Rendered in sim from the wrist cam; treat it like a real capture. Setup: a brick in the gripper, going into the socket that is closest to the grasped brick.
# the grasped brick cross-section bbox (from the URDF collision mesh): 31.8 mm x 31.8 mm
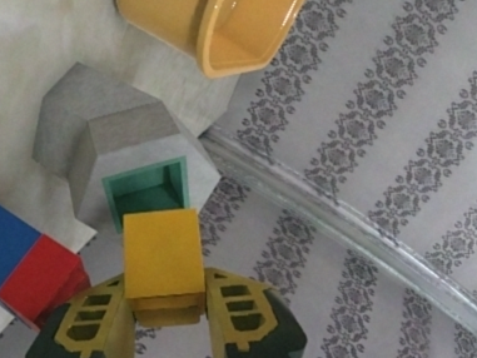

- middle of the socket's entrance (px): (149, 197)
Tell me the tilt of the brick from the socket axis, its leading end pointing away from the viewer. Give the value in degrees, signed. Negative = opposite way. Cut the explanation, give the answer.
-9.0
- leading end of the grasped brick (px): (163, 229)
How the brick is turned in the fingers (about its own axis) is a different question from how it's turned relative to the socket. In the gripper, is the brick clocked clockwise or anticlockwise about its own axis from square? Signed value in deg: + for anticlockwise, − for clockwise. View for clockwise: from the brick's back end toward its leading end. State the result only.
0.2
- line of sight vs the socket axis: 45.4 degrees
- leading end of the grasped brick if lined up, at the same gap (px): (162, 231)
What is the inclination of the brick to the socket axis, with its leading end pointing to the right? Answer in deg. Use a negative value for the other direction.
15.5
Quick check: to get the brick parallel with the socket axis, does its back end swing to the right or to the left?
right
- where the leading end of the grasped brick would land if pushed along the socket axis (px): (149, 194)
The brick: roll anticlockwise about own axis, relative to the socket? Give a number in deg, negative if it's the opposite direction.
1.0
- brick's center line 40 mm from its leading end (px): (168, 311)
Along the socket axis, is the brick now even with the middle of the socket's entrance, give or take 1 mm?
no
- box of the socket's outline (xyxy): [108, 161, 184, 229]
